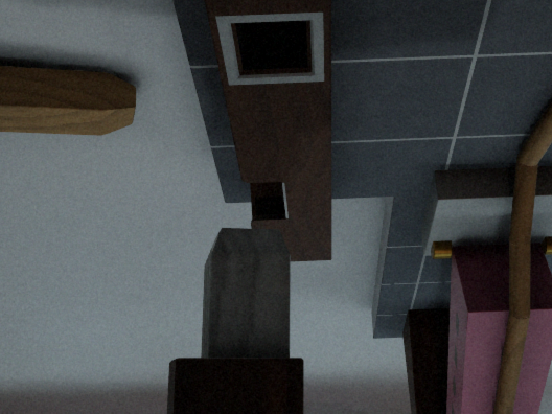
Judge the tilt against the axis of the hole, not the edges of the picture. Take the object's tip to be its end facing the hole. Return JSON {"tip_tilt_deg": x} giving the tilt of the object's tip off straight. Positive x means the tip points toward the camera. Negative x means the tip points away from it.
{"tip_tilt_deg": 14.2}
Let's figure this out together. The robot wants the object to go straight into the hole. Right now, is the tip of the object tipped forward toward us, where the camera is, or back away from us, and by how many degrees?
Forward toward us, 14.2 degrees.
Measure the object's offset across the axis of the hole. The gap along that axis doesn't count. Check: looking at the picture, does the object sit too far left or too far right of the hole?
Too far left
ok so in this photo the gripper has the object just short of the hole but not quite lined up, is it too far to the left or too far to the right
too far to the left
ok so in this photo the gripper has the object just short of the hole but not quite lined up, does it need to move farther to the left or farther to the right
farther to the right
